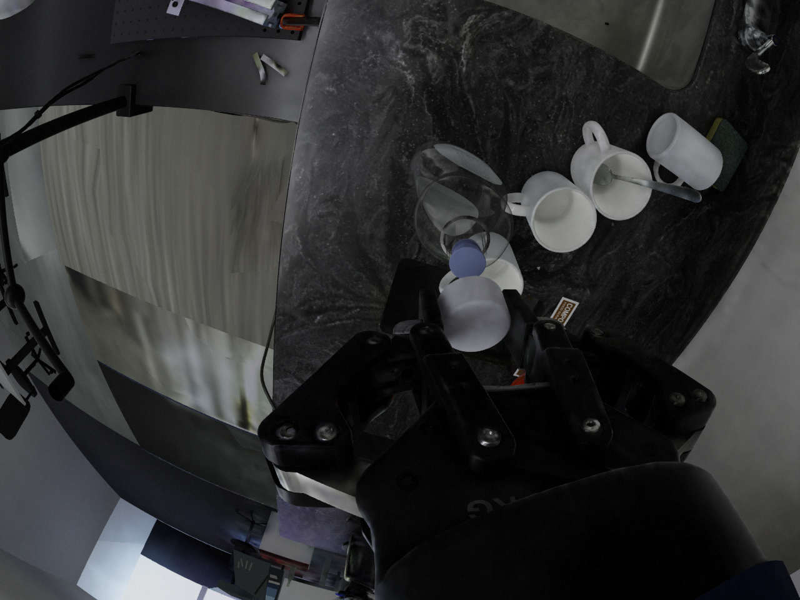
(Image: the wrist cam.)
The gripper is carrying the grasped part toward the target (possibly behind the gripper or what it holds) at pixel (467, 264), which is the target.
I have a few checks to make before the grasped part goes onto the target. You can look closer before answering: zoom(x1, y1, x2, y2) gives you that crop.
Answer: zoom(400, 210, 550, 360)
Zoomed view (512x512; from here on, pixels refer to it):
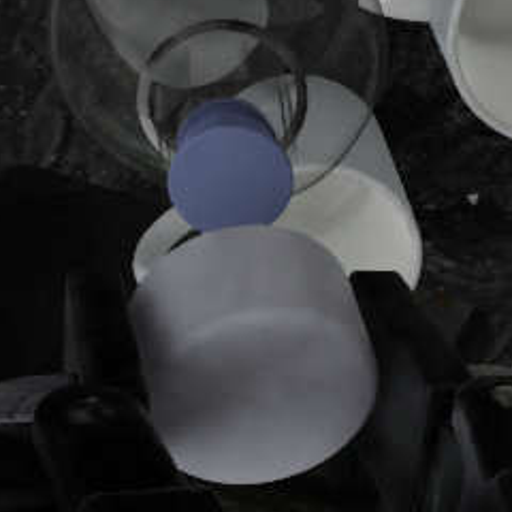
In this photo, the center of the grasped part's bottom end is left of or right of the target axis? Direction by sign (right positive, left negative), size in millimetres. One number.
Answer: 0.2
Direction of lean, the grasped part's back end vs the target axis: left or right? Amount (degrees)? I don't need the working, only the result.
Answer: 8 degrees right
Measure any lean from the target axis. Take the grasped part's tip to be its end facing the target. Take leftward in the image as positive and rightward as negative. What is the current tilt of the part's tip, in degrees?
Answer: 8°
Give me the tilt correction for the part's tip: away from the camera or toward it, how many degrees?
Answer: Away from the camera, 7°
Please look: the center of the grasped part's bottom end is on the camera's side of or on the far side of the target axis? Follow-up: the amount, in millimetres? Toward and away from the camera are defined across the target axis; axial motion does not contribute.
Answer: 1.9 mm to the far side
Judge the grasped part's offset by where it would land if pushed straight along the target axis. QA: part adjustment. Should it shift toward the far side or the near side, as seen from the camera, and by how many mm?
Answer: Near side, 1.9 mm
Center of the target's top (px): (230, 184)
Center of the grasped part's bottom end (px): (239, 317)
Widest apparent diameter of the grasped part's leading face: 229 px
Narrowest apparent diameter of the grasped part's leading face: 172 px
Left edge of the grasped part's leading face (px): (125, 333)
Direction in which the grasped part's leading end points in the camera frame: [-0.02, -0.64, 0.77]
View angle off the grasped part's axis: 42 degrees
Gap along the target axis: 35.5 mm
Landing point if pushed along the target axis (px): (232, 194)
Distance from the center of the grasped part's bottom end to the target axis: 1.9 mm
